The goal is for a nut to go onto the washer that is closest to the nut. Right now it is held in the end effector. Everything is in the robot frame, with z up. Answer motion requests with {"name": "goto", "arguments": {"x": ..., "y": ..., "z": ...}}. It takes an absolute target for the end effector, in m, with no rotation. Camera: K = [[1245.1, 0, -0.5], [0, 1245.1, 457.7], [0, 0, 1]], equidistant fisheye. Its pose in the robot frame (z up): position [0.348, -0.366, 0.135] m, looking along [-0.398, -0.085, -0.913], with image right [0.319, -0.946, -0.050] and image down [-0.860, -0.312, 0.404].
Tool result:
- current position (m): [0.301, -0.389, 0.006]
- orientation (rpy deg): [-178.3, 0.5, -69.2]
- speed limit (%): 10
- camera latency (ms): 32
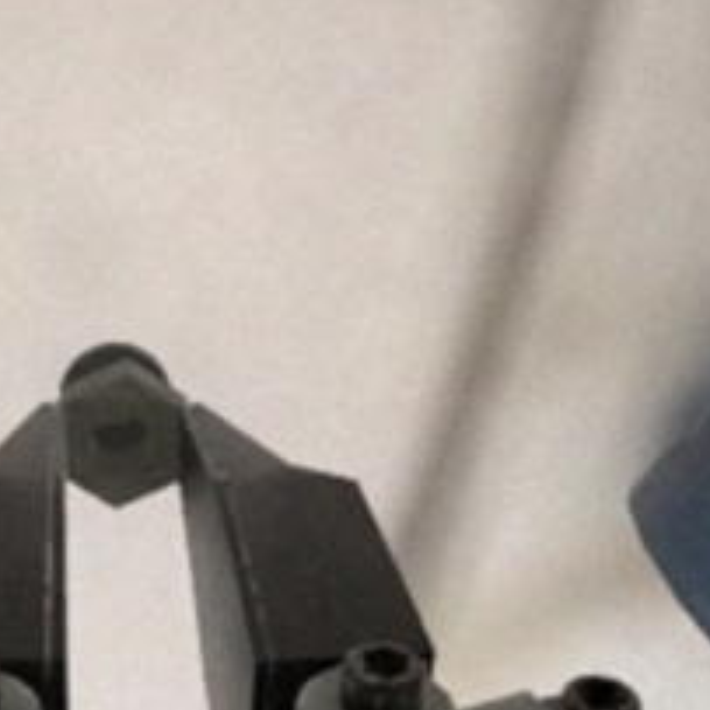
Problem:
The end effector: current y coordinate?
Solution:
-0.389 m
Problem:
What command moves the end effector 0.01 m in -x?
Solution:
{"name": "goto", "arguments": {"x": 0.291, "y": -0.389, "z": 0.006}}
